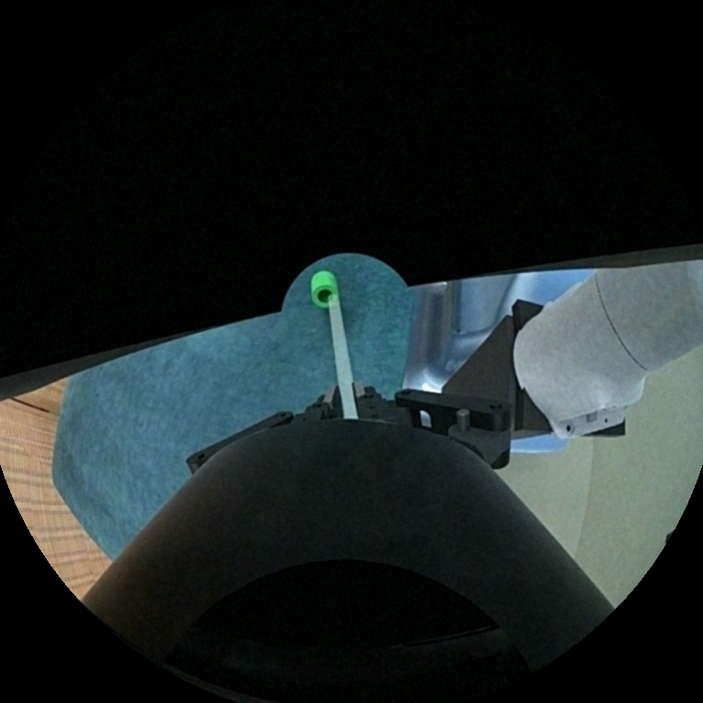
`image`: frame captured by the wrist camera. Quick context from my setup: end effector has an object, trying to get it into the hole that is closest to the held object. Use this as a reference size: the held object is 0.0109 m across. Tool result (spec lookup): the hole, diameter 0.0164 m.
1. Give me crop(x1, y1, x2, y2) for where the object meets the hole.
crop(290, 250, 390, 350)
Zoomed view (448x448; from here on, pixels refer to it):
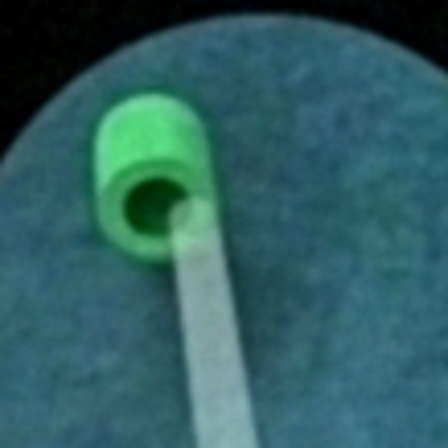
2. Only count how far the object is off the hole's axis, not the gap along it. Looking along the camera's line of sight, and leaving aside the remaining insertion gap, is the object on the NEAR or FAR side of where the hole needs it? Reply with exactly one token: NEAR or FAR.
FAR
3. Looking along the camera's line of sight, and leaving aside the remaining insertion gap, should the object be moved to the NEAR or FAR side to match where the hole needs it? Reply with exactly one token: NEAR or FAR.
NEAR
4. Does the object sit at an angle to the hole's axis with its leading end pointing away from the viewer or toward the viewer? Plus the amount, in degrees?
0°
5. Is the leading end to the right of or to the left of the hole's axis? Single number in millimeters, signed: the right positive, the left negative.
8.0
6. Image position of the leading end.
(193, 218)
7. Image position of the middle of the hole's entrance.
(157, 207)
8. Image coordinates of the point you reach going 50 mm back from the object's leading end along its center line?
(213, 355)
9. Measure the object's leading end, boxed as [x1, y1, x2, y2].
[170, 198, 216, 237]
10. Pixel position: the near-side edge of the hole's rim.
(153, 177)
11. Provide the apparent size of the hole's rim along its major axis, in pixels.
71 px
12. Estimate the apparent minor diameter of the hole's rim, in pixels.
59 px
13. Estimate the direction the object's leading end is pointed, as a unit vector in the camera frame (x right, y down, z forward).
[-0.14, -0.71, 0.69]
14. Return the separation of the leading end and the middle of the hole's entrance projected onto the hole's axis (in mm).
1.5 mm
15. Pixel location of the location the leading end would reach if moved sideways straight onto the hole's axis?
(157, 211)
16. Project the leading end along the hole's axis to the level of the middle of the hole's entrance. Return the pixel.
(193, 214)
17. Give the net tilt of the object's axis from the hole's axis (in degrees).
0°
